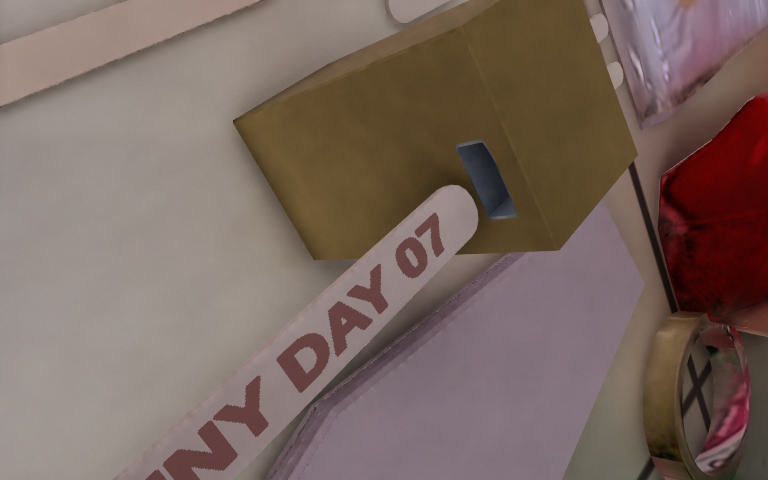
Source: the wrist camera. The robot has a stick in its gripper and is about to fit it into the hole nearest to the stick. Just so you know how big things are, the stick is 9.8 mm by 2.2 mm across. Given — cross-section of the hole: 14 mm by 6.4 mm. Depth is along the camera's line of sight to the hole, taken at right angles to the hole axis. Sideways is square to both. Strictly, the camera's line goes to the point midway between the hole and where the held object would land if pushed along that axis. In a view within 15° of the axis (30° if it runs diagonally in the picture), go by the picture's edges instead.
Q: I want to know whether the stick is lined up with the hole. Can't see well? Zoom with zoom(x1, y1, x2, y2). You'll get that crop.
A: zoom(250, 110, 540, 400)
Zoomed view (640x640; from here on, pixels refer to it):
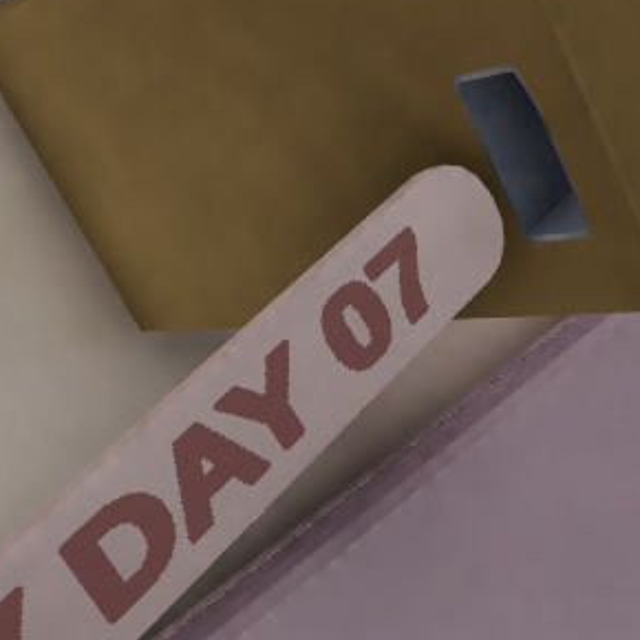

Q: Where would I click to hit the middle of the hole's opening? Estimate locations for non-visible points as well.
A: (523, 156)

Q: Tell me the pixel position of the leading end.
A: (483, 197)

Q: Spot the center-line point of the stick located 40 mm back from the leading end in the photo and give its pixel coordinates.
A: (135, 530)

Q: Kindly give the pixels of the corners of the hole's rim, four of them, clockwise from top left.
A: (455, 83), (519, 69), (591, 230), (527, 236)

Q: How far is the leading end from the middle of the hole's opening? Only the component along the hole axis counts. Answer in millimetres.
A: 2.6 mm

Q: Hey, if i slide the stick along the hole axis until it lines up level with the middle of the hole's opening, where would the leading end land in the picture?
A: (501, 180)

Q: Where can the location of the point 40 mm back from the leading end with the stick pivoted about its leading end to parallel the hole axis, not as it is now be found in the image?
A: (133, 530)

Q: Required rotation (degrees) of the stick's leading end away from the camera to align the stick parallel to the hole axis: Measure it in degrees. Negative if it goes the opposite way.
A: 0

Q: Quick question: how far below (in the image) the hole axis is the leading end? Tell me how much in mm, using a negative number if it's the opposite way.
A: +0.2

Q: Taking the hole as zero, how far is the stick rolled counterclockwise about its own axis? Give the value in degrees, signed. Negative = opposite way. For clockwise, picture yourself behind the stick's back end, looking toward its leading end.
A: +6

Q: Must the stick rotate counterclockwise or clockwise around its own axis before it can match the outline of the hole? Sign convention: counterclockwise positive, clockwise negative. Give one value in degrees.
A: -6

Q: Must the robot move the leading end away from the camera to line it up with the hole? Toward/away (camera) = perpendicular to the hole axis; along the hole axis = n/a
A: No

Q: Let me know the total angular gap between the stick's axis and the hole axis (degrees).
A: 0°
